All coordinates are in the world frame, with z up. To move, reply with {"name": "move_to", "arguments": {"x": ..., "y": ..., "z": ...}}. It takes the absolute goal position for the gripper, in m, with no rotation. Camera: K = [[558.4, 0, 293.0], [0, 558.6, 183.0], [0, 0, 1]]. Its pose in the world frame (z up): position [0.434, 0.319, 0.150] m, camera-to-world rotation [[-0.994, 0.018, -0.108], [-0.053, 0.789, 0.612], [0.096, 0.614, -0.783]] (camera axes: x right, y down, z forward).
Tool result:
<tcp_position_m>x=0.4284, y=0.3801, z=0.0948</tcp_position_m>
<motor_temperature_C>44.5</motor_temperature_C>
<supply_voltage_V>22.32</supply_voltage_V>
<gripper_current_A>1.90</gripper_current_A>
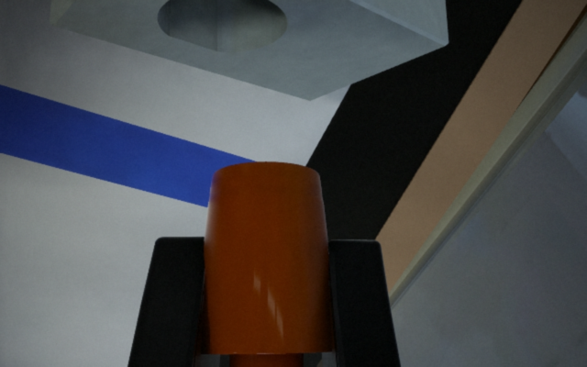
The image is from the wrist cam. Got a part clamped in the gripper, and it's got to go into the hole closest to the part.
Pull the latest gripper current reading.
1.90 A

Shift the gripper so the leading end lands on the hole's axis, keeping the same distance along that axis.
{"name": "move_to", "arguments": {"x": 0.4344, "y": 0.3799, "z": 0.0948}}
